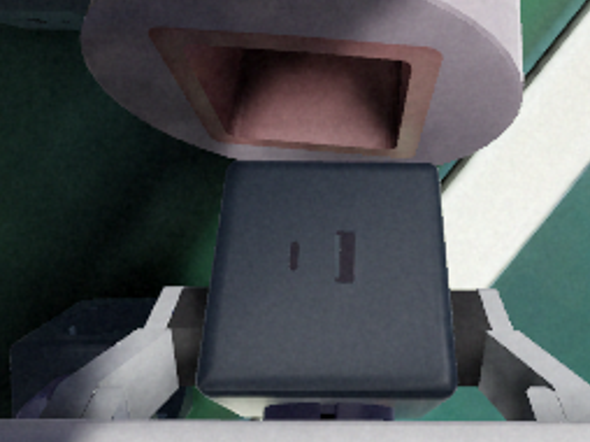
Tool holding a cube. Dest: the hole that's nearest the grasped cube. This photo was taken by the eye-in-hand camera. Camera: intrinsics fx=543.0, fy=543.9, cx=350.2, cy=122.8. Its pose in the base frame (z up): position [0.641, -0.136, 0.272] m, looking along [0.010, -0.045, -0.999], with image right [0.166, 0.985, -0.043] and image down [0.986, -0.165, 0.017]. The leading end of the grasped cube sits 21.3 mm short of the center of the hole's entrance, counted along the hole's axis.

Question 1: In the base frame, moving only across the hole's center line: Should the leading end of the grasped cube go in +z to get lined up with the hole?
yes
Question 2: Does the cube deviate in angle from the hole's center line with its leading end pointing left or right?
left
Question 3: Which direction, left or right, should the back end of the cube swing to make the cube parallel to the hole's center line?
left
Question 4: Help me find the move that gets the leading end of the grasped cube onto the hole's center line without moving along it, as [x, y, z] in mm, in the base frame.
[-11.4, -7.9, 18.9]
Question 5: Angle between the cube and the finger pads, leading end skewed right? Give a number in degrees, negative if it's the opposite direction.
0
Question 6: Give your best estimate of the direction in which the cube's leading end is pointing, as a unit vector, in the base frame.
[-0.82, 0.12, -0.55]
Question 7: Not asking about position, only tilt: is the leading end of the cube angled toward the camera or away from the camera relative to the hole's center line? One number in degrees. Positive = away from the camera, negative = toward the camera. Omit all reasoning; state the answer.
8
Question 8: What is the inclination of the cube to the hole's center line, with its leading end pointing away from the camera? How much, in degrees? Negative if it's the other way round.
8
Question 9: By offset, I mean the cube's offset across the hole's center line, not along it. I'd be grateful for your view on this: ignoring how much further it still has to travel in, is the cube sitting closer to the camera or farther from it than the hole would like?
farther
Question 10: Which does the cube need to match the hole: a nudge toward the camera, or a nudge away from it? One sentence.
It needs a nudge toward the camera.
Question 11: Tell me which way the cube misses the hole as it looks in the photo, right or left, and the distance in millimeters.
Right, 12.5 millimeters
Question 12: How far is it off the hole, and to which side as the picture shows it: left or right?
12.5 mm to the right
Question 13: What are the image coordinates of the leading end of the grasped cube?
(334,199)
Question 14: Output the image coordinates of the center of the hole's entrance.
(304,104)
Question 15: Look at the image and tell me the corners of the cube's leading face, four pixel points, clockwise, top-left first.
(231,155), (434,157), (413,232), (258,231)
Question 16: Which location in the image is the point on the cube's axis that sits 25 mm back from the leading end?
(332,280)
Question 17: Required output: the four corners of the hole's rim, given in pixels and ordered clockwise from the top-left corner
(178,42), (413,60), (396,150), (227,136)
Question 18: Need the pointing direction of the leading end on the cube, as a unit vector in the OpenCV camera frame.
[0.01, -0.84, 0.54]
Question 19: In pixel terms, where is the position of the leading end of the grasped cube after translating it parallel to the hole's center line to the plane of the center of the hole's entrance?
(341,136)
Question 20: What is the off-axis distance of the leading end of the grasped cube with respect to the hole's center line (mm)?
23.5
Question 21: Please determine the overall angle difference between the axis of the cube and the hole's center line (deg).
9
